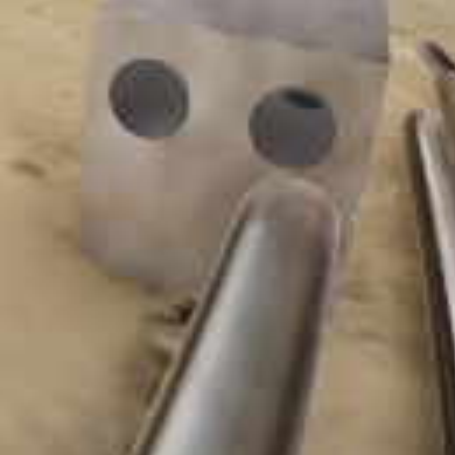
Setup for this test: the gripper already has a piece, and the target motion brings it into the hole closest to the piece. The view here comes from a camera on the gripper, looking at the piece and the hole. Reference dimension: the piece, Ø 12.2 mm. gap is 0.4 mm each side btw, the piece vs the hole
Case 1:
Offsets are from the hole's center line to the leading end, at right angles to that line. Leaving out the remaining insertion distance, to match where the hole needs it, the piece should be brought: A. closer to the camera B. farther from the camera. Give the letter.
A
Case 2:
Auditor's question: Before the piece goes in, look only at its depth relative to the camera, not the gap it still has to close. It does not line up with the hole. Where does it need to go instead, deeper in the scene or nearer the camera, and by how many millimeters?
Nearer the camera, 2.2 mm
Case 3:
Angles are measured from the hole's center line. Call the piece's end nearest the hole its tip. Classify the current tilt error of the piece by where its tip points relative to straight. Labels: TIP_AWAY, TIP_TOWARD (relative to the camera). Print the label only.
TIP_TOWARD
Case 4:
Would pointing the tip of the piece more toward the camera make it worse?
Yes
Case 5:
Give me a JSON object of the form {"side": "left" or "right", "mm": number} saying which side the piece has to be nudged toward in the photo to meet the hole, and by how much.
{"side": "left", "mm": 3.0}
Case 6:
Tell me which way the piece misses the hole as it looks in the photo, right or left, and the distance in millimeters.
Right, 3.0 millimeters
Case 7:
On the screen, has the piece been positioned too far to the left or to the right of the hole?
It has been positioned too far to the right.
